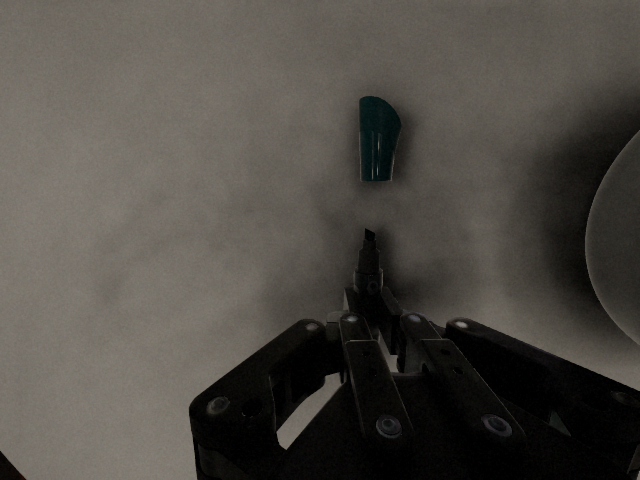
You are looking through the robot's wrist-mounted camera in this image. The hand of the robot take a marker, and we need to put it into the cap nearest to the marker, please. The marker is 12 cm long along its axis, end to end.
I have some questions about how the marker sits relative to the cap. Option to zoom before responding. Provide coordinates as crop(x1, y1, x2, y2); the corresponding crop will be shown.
crop(300, 150, 430, 280)
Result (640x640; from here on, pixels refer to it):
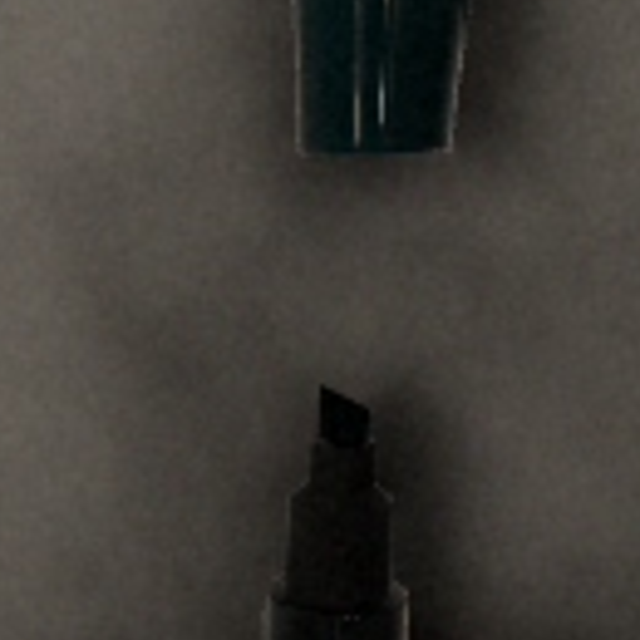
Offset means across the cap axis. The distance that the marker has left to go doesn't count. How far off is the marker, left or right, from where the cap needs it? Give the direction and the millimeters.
3.3 mm left
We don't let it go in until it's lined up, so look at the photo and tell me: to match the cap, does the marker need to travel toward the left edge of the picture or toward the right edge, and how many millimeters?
Toward the right edge, 3.3 mm
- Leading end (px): (337, 386)
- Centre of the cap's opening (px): (373, 152)
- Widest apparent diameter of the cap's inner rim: 128 px
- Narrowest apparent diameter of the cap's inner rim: 2 px
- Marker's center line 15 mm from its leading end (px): (333, 514)
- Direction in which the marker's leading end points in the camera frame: [0.00, -0.97, -0.22]
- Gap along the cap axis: 25.6 mm
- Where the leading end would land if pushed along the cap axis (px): (343, 153)
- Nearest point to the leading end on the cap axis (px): (367, 383)
